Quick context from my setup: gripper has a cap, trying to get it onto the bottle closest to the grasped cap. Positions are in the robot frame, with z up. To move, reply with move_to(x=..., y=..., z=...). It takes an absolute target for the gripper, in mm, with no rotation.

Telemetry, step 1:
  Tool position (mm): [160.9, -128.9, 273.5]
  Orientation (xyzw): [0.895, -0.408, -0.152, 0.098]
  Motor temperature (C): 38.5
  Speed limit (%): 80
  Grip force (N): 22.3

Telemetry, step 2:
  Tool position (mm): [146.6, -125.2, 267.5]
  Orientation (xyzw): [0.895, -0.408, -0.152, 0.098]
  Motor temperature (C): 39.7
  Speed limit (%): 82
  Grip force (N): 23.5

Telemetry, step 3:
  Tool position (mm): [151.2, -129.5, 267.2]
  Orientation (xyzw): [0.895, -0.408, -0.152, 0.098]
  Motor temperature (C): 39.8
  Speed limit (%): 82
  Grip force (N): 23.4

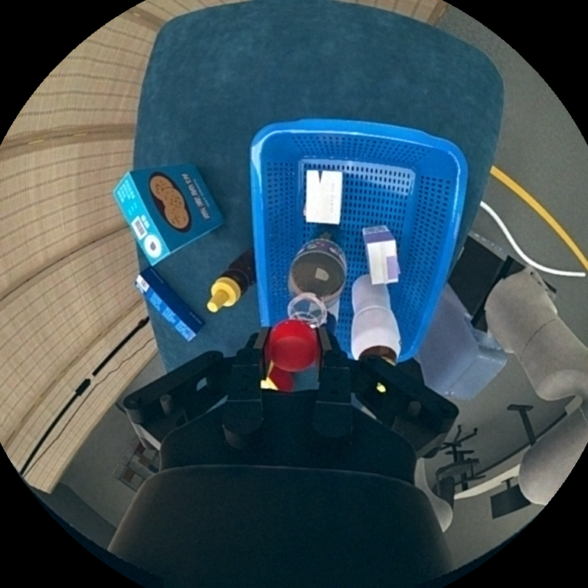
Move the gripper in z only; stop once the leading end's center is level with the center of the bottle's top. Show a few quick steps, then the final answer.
Now at [151.2, -129.5, 267.2]
Move by [0.0, 0.0, -26.1]
x: 151.2 + 0.0 = 151.2
y: -129.5 + 0.0 = -129.5
z: 267.2 - 26.1 = 241.1
So: move_to(x=151.2, y=-129.5, z=241.1)
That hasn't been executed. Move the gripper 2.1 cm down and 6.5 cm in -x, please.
move_to(x=86.2, y=-129.5, z=246.2)
